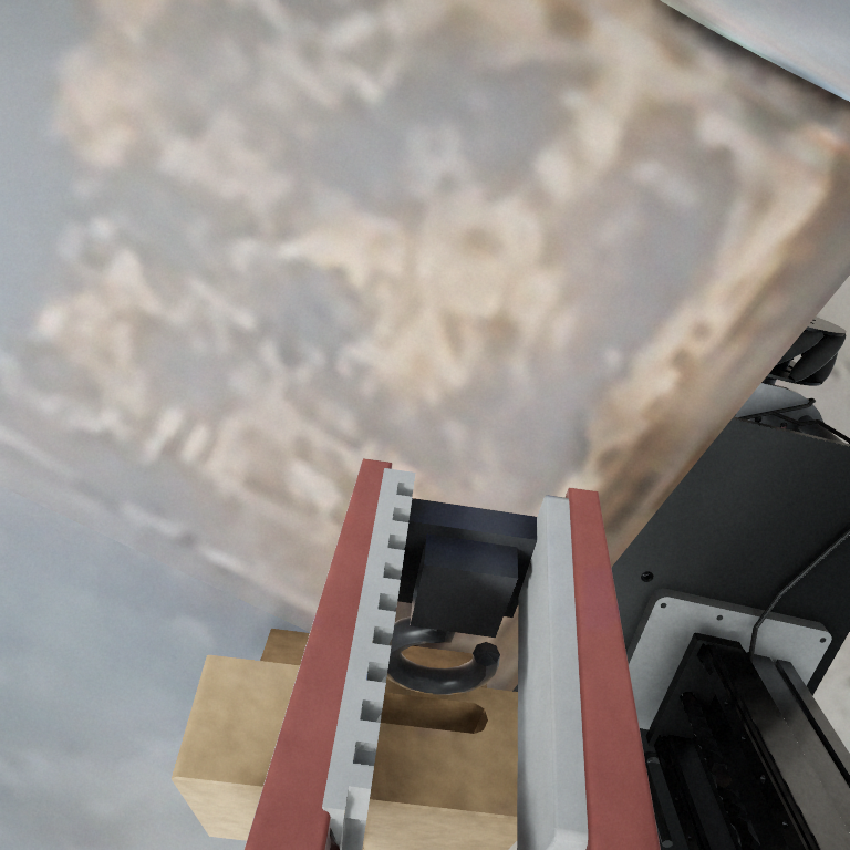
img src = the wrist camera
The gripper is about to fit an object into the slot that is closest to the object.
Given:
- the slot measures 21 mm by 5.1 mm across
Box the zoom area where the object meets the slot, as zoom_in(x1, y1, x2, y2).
zoom_in(250, 470, 590, 810)
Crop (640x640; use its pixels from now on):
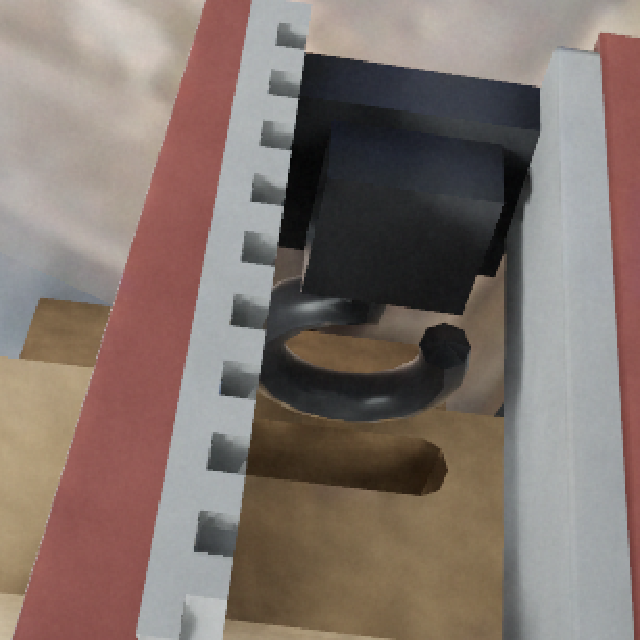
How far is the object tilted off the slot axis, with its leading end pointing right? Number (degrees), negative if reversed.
-1
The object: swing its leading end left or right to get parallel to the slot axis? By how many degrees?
1° right
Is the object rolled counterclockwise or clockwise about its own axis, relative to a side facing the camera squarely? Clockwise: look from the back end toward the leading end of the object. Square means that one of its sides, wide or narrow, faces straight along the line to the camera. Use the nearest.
Counterclockwise
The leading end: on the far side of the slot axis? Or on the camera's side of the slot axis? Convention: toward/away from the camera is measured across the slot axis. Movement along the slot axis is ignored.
Far side
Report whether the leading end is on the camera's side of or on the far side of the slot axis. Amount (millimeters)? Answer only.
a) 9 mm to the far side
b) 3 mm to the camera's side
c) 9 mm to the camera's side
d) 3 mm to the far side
d
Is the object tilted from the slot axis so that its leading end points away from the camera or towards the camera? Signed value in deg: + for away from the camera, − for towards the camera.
-8
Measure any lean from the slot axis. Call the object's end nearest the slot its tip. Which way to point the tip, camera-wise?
Away from the camera.
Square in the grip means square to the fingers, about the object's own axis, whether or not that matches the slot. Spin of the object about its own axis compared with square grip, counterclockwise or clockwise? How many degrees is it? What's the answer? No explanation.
1° counterclockwise
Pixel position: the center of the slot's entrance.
(331, 456)
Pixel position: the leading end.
(334, 408)
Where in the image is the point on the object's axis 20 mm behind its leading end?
(369, 286)
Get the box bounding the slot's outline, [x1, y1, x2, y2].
[215, 417, 448, 495]
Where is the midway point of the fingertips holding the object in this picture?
(413, 102)
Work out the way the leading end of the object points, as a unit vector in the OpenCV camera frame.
[-0.14, 0.73, 0.67]
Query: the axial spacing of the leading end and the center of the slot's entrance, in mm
2
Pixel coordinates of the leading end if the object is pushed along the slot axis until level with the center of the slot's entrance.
(331, 417)
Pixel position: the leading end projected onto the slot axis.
(334, 447)
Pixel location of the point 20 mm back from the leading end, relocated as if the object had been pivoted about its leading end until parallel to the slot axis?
(357, 316)
